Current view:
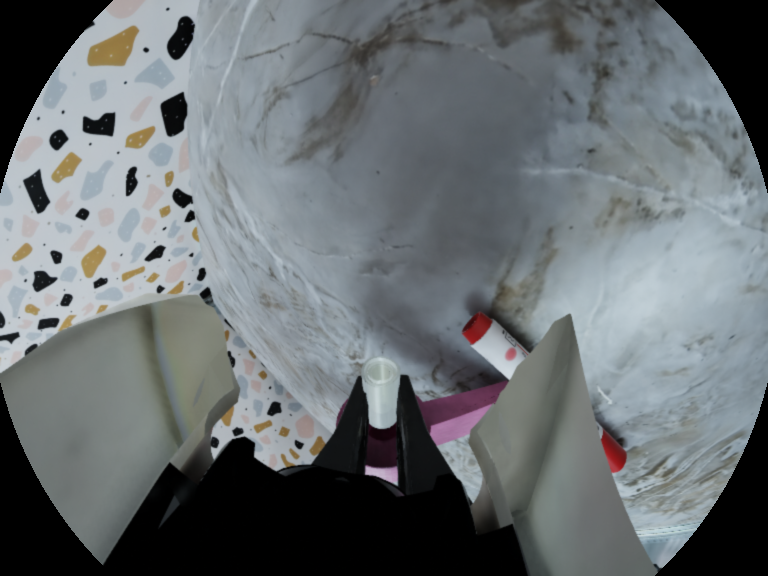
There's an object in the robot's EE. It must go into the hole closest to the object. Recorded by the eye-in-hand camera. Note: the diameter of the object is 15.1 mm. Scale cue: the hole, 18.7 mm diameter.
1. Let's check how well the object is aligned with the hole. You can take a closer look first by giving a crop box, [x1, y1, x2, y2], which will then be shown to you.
[320, 340, 430, 450]
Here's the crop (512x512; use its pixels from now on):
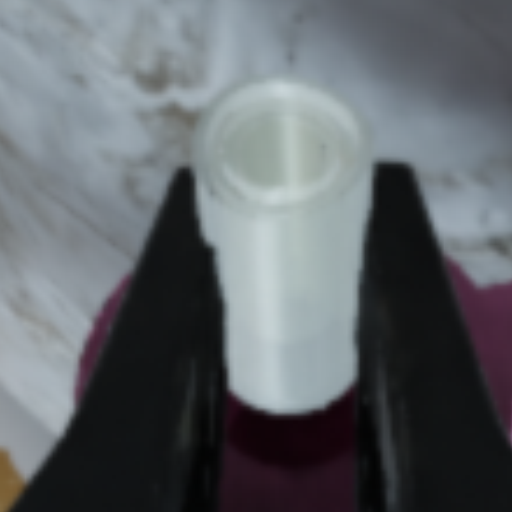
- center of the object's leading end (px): [289, 349]
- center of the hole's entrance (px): [294, 388]
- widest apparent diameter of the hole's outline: 176 px
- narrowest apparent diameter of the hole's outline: 156 px
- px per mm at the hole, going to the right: 9.4
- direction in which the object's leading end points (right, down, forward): [0.01, 0.82, 0.58]
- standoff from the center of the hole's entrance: 7.2 mm
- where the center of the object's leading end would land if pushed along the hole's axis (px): [291, 375]

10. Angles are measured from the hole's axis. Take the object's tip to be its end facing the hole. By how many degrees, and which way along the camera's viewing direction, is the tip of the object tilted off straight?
4.6° toward the camera

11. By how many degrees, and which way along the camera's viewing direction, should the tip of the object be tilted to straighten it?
4.6° away from the camera

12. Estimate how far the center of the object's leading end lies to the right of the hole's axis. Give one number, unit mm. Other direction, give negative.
-0.1

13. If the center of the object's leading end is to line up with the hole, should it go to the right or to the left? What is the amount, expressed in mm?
right, 0.1 mm

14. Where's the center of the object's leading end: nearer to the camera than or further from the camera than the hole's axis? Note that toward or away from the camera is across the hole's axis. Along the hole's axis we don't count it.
further
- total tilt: 4.8 deg
